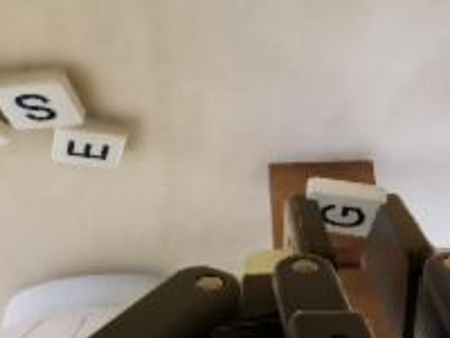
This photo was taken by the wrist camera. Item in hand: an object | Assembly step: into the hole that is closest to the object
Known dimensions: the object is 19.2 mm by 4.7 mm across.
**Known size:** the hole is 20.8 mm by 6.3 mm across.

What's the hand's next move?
Tilt the object's back end 5° nearer to the camera, pivoting on its leading end. Turn it 11° anticlockwise, as seen from its back end. Shift the object 3 mm nearer to the camera. Then slide it straight in.

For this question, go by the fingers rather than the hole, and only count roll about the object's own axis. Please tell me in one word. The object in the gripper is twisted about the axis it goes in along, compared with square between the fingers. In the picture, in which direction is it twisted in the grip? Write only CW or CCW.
CW
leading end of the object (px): x=338, y=226
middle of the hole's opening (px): x=330, y=258
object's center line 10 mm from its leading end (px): x=343, y=207
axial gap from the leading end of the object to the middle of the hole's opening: 15 mm
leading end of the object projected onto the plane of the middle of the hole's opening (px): x=333, y=248
